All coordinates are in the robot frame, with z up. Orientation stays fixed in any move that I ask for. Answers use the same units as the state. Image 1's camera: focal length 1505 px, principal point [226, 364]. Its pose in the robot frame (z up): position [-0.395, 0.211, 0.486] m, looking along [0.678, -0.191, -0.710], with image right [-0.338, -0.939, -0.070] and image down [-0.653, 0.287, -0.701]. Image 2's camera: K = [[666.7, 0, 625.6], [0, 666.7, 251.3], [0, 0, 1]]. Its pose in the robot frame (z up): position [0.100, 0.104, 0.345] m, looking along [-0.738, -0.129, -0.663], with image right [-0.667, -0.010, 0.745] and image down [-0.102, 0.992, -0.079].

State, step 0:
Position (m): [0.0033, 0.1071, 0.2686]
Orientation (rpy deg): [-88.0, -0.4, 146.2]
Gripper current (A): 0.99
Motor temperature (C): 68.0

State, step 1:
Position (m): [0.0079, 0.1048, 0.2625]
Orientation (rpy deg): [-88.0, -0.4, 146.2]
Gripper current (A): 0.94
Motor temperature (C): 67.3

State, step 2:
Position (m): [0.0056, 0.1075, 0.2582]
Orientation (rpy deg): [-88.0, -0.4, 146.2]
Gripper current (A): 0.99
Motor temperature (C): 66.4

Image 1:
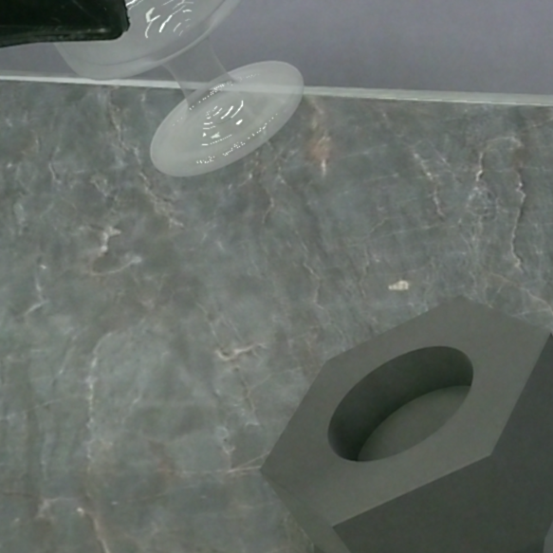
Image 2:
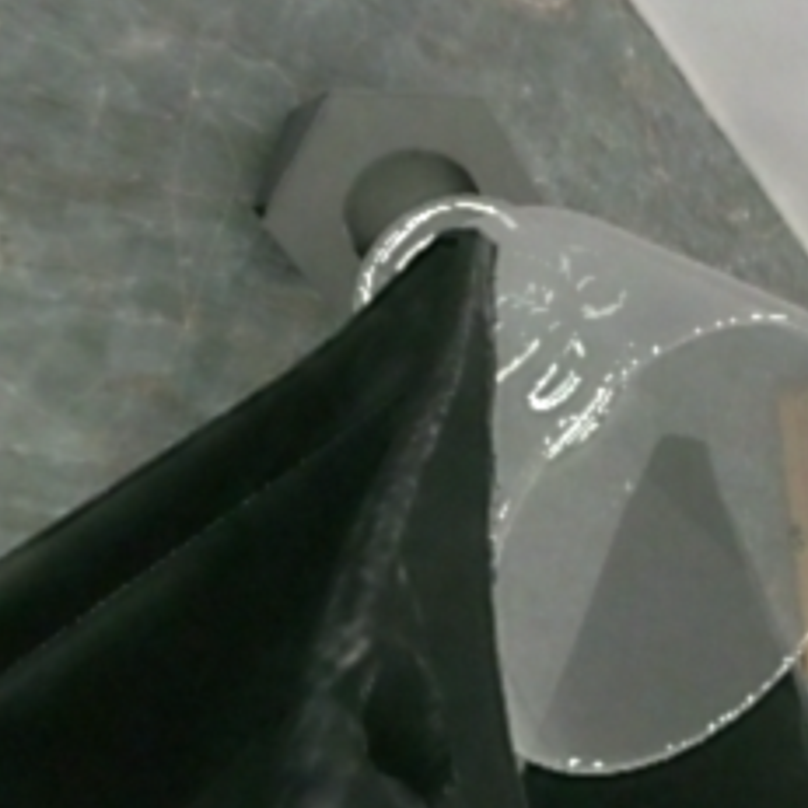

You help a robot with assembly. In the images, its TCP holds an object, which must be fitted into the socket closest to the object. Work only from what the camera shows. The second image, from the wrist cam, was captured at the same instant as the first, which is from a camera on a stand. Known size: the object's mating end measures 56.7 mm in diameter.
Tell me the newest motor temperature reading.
66.4 C

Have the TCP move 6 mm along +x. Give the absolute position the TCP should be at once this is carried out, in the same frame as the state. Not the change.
[0.0116, 0.1075, 0.2582]

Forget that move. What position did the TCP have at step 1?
[0.0079, 0.1048, 0.2625]
